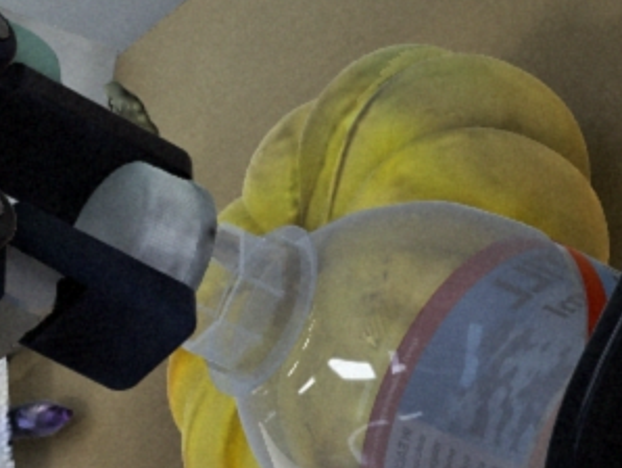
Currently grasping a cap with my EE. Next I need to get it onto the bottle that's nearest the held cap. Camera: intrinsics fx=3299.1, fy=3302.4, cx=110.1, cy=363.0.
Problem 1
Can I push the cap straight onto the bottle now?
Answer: Yes. It's lined up and straight, so guide it straight on.
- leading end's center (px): (165, 265)
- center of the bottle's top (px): (206, 285)
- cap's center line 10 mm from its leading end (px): (116, 242)
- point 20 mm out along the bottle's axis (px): (105, 239)
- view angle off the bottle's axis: 65 degrees
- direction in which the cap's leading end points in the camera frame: [0.82, 0.37, 0.44]
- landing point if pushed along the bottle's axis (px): (205, 283)
